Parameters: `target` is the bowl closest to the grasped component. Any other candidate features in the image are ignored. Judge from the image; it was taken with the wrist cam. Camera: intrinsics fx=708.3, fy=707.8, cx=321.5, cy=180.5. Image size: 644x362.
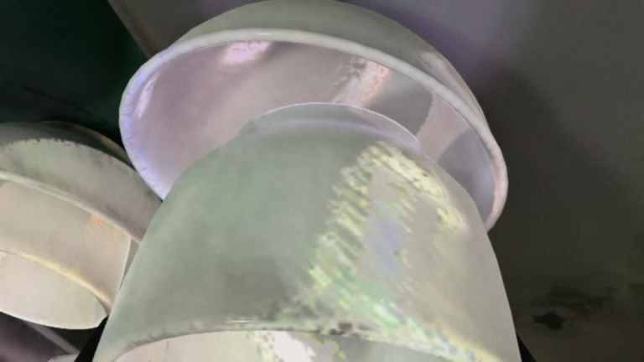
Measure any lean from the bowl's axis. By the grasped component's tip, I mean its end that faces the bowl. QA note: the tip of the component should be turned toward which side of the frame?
Right

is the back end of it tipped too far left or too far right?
right

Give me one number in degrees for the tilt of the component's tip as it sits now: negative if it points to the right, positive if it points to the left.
+7°

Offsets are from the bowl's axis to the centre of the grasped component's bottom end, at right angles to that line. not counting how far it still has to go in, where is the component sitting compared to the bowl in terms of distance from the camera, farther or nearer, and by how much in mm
nearer, 14.7 mm

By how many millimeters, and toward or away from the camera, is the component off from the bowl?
14.7 mm toward the camera.

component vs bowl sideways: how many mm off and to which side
3.8 mm, right

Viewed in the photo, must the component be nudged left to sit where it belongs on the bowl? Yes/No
Yes

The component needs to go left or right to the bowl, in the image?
Left
